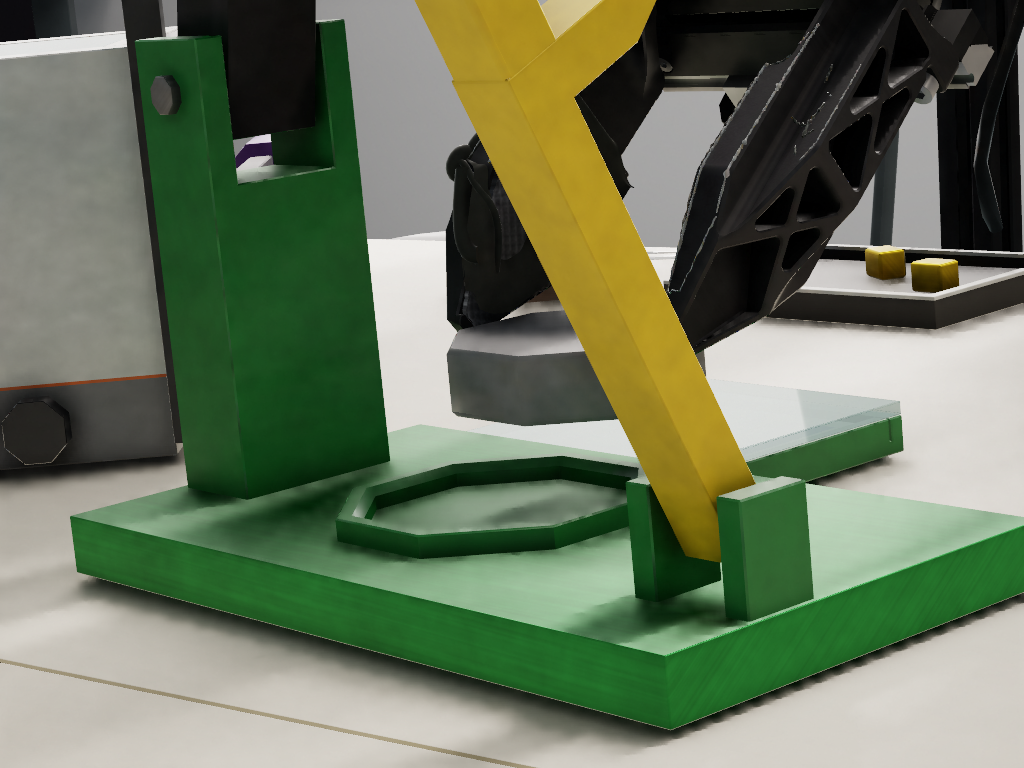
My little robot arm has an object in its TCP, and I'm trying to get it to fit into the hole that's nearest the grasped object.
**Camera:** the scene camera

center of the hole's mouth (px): (498, 491)
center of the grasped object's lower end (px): (581, 396)
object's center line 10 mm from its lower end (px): (576, 340)
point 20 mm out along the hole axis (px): (487, 378)
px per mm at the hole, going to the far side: 1.3
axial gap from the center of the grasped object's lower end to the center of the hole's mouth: 14 mm
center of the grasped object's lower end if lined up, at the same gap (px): (491, 413)
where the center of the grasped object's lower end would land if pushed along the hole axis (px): (588, 473)
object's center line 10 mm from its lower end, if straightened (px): (576, 340)
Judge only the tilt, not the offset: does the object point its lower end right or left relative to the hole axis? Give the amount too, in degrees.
0°
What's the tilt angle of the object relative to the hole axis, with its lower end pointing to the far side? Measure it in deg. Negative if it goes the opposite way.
0
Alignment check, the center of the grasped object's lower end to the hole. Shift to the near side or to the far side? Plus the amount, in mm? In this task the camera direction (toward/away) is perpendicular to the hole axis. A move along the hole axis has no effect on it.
7 mm to the near side
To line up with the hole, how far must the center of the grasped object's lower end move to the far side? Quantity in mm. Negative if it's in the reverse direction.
-7
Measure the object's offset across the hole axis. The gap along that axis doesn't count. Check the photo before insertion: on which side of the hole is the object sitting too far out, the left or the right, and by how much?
The right, 16 mm
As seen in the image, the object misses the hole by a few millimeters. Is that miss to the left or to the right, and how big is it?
To the right, 16 mm
